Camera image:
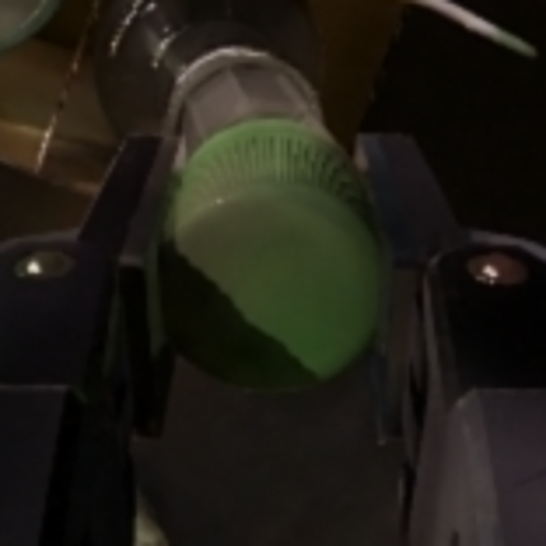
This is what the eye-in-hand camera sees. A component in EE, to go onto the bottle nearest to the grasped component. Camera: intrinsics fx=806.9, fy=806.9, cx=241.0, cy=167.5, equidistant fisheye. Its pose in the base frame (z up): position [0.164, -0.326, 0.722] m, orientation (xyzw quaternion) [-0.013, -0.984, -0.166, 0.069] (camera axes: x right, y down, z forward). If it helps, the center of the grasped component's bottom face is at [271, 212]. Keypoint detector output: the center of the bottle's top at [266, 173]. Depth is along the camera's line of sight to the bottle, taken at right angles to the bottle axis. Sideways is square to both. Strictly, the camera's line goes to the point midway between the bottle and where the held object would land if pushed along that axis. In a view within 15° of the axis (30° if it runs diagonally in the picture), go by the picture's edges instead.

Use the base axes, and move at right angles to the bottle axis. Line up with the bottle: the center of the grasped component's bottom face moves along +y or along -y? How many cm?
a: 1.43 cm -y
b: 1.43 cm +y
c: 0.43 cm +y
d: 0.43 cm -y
d

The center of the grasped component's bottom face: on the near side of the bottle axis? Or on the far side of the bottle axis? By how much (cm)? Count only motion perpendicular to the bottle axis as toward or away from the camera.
Far side, 0.40 cm

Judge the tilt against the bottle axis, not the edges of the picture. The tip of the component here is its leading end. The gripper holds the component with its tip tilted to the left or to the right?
The tip is tilted to the right.

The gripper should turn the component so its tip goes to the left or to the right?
So the tip goes to the left.

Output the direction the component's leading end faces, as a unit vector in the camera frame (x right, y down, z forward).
[0.03, -0.34, 0.94]

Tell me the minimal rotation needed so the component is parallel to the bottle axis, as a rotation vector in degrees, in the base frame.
[1, -10, 0]

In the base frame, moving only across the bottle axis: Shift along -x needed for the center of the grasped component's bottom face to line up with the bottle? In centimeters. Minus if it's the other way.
-0.02

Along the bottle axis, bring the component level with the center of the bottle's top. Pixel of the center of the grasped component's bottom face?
[267, 204]

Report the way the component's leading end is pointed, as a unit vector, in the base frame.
[-0.17, -0.02, -0.99]

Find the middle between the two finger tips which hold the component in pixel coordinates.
[270, 204]
